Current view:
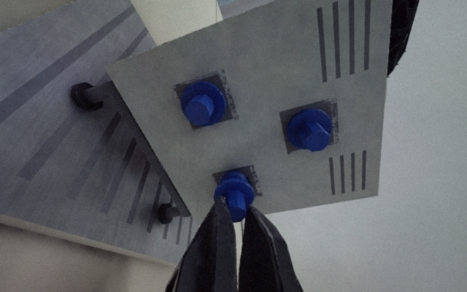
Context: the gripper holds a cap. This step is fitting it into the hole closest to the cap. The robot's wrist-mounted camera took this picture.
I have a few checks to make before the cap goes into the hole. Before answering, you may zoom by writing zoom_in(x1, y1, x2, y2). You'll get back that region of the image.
zoom_in(190, 130, 300, 240)
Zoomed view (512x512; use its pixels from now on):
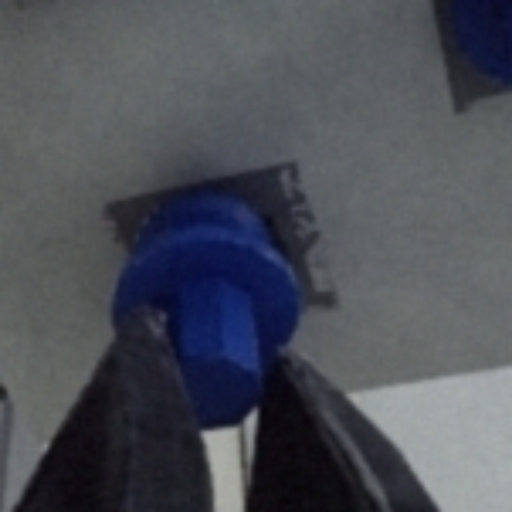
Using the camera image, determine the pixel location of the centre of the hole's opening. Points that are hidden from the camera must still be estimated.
(217,258)
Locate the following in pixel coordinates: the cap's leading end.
(201,238)
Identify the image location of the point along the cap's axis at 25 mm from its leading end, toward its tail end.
(209,374)
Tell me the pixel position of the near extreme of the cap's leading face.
(205,185)
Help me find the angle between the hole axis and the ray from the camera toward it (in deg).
41°
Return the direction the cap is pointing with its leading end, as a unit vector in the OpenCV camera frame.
[-0.04, -0.43, 0.90]
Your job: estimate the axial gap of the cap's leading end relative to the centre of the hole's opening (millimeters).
2 mm
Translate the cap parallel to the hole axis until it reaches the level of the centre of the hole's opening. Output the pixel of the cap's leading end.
(202,226)
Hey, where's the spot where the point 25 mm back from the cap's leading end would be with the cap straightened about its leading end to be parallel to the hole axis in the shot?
(188,383)
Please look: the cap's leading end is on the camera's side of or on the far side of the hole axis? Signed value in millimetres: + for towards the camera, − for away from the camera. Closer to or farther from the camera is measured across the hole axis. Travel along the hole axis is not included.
5
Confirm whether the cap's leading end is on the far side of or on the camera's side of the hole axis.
Camera's side
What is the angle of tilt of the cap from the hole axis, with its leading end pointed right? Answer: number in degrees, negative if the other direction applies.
-5
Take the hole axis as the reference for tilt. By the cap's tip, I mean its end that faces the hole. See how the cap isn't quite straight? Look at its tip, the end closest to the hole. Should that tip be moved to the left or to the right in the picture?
Right
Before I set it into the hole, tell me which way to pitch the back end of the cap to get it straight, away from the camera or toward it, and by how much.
Away from the camera by 4°
